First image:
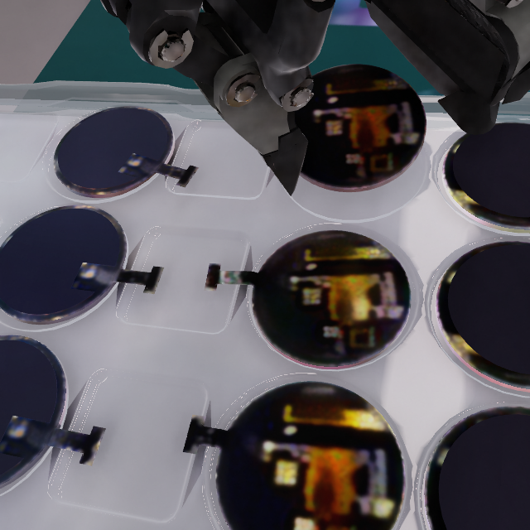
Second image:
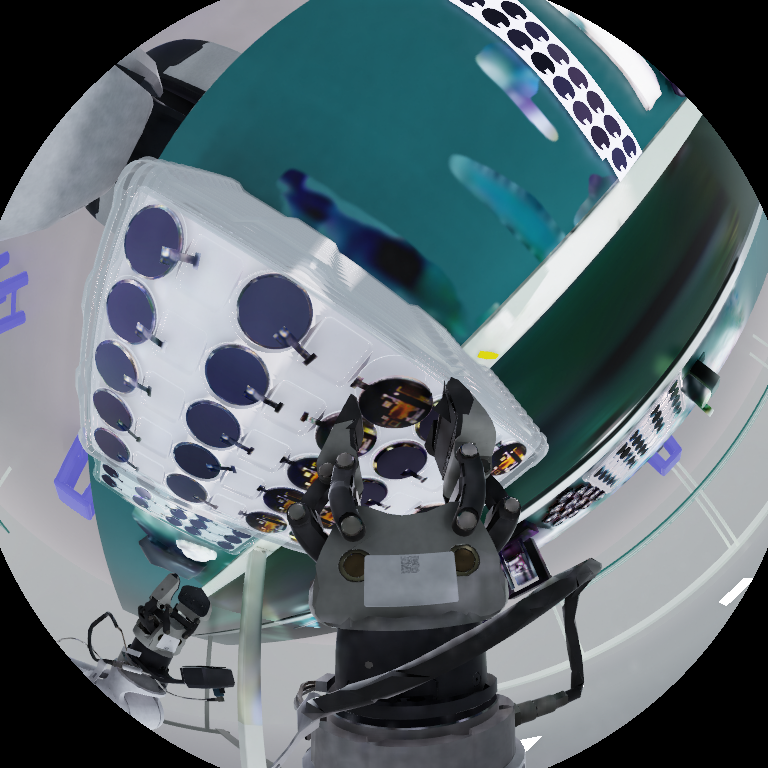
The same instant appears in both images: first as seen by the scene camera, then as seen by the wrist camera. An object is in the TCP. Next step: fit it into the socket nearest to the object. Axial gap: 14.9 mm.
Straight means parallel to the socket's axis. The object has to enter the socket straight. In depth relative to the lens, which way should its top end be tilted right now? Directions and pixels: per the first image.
Away from the lens
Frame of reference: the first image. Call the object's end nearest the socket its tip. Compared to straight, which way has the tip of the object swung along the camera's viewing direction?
Away from the camera
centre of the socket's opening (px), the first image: [352, 162]
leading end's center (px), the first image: [351, 128]
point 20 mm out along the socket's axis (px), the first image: [352, 116]
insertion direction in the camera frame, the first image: [0.13, 0.56, 0.82]
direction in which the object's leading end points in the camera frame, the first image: [0.15, 0.36, 0.92]
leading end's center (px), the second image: [395, 402]
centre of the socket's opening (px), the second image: [392, 389]
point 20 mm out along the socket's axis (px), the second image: [397, 407]
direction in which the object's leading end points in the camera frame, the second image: [-0.01, -0.69, 0.72]
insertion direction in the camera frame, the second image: [-0.13, -0.53, 0.84]
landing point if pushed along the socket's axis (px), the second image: [391, 388]
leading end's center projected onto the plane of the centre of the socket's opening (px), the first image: [351, 162]
